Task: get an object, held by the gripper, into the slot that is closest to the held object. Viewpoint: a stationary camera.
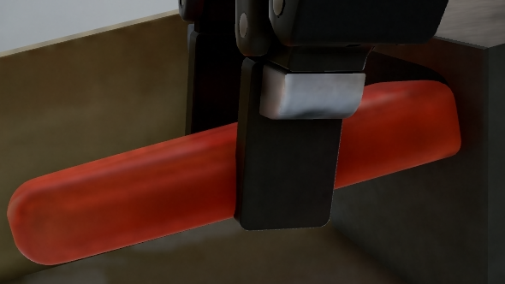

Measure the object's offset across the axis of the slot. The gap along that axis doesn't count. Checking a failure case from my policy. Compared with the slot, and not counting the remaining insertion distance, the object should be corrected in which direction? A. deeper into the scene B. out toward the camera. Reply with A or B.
A
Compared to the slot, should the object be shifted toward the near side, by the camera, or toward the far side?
Toward the far side, 3.5 mm.
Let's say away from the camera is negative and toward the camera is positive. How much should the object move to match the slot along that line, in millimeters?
-3.5 mm
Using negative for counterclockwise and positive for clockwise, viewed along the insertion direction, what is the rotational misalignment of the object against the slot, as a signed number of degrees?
-13°
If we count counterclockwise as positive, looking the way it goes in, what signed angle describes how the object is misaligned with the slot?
13°
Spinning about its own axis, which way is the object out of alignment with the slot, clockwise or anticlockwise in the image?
It's out anticlockwise.
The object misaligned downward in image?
Yes
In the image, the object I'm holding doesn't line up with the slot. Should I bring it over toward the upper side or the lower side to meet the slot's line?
upper
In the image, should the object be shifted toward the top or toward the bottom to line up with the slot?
Toward the top
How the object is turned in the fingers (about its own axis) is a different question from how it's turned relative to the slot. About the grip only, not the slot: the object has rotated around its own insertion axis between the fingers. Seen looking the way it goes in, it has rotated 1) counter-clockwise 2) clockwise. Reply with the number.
1
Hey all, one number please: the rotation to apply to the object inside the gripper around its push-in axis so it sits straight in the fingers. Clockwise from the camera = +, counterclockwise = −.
12°
